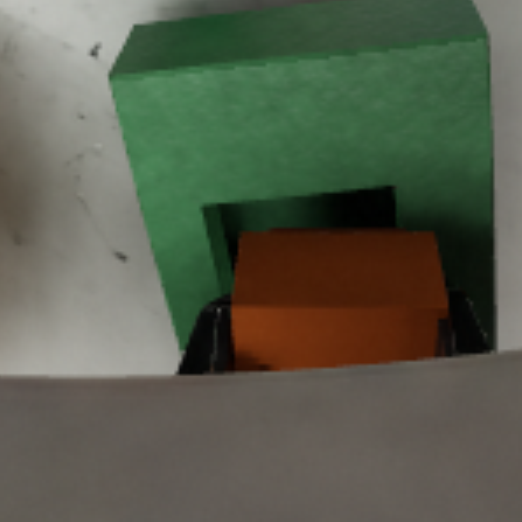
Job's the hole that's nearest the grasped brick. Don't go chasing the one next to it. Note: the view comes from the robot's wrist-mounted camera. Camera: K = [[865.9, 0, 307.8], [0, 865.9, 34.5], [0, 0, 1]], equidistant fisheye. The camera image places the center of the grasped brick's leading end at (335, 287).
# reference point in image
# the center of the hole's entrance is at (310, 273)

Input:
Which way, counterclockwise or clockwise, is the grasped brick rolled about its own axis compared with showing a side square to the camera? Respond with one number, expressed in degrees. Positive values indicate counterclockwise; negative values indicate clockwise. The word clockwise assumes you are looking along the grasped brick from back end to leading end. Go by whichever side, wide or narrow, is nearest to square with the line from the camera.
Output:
-2
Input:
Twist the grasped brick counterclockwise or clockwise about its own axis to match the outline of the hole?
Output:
Counterclockwise
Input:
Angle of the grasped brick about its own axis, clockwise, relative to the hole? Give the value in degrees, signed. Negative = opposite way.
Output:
7
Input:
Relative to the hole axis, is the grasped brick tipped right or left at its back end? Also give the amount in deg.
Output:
1° left
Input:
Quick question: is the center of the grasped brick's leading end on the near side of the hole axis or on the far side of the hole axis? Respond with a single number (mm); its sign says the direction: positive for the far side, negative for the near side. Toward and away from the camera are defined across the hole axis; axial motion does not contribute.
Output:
0.4
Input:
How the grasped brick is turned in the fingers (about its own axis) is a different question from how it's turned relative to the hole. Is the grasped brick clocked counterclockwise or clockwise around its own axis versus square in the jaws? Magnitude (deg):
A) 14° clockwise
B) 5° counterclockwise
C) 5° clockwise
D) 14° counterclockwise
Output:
C
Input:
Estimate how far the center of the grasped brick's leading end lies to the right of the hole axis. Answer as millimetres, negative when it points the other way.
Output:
4.5
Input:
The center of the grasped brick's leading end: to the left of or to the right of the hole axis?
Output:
Right
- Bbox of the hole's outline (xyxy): [200, 184, 409, 348]
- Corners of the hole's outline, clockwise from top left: (200, 205), (397, 184), (409, 332), (234, 348)
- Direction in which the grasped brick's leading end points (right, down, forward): [0.01, -0.39, 0.92]
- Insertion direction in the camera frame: [0.00, -0.38, 0.93]
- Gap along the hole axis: 3.6 mm
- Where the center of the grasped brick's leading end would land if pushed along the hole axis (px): (335, 274)
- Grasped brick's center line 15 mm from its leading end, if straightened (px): (338, 343)
